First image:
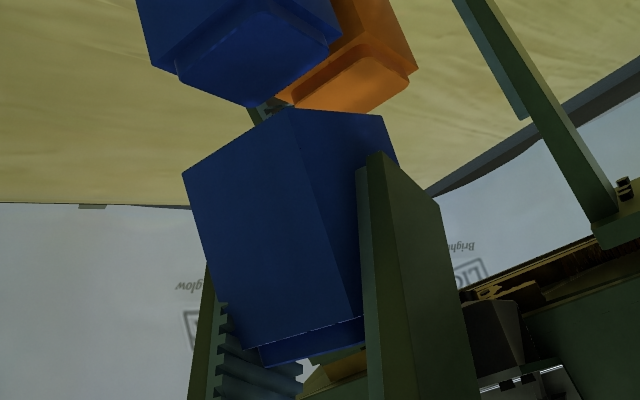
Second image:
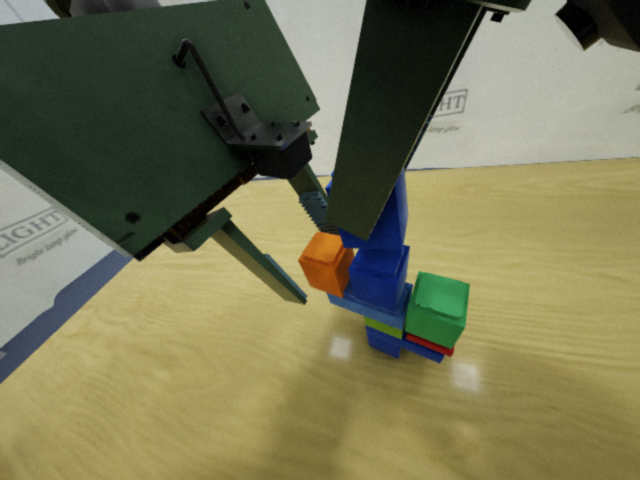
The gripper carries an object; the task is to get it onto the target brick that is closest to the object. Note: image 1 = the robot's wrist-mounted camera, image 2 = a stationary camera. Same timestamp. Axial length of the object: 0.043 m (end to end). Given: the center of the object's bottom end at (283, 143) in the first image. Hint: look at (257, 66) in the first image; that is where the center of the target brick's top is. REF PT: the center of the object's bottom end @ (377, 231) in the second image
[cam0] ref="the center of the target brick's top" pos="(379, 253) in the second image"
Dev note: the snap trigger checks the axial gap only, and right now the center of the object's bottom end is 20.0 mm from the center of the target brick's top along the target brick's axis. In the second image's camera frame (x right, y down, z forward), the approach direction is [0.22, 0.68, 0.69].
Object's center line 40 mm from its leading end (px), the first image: (342, 324)
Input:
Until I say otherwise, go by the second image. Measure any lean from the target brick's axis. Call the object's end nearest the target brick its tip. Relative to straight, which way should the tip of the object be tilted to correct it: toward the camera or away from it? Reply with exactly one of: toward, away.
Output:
away
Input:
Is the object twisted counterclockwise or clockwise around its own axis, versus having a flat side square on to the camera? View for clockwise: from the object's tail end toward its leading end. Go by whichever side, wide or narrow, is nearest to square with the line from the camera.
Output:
Clockwise
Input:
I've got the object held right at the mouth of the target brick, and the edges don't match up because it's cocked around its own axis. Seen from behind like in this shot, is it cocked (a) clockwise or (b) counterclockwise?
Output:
b
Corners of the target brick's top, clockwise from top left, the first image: (171, 80), (262, 7), (336, 53), (252, 111)
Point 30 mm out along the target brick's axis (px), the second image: (377, 218)
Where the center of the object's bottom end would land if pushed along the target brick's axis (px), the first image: (258, 67)
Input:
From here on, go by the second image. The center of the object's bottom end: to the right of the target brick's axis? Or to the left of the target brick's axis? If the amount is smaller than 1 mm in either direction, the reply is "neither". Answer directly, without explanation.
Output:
neither
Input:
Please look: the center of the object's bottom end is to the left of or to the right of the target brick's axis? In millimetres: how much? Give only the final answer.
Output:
Left, 0.5 mm
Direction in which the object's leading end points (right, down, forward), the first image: [-0.31, -0.94, 0.16]
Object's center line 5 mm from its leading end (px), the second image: (375, 224)
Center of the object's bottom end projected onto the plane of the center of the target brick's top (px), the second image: (378, 252)
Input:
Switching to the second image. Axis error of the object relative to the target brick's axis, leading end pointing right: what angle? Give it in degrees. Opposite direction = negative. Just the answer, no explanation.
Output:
6
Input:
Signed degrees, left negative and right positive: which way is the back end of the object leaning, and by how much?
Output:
-6°
